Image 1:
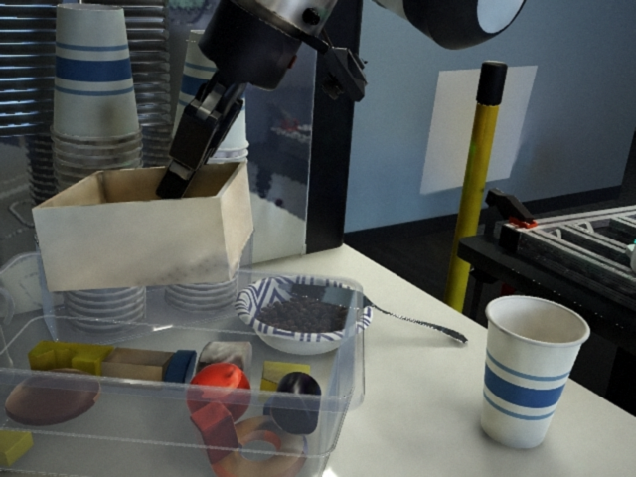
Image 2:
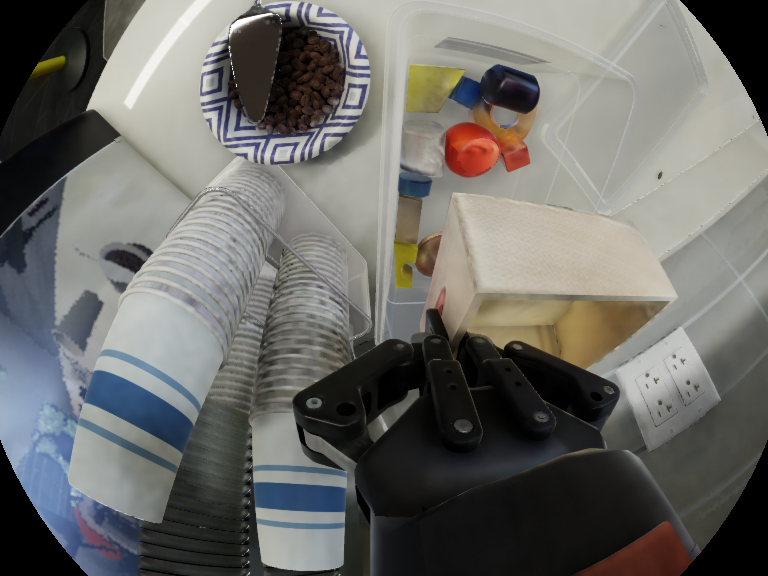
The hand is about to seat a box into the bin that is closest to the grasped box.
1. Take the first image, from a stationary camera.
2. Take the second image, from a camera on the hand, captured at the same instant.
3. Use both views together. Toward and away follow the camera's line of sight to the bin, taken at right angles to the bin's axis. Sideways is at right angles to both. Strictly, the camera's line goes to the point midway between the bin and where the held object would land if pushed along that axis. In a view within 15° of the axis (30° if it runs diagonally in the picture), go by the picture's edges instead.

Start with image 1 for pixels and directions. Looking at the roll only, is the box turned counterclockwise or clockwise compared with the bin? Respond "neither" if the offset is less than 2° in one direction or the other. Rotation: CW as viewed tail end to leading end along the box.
neither

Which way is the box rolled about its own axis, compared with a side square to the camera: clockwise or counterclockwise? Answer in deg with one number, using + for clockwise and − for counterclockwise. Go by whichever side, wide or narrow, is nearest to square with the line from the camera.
17

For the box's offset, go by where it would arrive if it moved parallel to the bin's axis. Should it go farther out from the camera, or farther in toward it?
Farther in toward the camera, 2.7 mm.

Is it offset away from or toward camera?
Away

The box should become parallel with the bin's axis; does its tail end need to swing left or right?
right

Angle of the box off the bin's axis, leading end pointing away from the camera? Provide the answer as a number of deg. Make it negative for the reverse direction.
-7

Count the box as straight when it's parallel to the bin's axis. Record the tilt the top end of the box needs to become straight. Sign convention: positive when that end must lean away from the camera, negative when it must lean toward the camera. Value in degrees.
-7°

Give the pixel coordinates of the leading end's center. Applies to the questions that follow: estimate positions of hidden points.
(162, 256)

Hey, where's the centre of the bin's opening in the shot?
(162, 313)

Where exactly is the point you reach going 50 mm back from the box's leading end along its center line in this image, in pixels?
(153, 195)

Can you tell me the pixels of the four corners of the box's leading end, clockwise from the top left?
(47, 291), (108, 237), (253, 228), (230, 281)

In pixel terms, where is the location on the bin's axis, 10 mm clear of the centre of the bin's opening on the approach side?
(162, 302)

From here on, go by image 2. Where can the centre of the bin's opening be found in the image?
(500, 236)

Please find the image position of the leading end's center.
(522, 278)

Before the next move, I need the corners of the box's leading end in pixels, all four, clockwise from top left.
(451, 192), (634, 221), (553, 323), (419, 324)

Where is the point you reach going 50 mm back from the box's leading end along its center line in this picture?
(540, 341)

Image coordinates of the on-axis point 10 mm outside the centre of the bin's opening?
(504, 244)

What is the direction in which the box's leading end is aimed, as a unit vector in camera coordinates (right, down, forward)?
[0.01, -0.81, 0.59]

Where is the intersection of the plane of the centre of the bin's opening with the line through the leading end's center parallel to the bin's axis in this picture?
(497, 236)

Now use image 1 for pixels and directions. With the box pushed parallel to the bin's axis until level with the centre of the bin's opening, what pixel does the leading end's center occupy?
(163, 312)

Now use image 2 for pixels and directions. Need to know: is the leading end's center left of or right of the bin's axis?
left
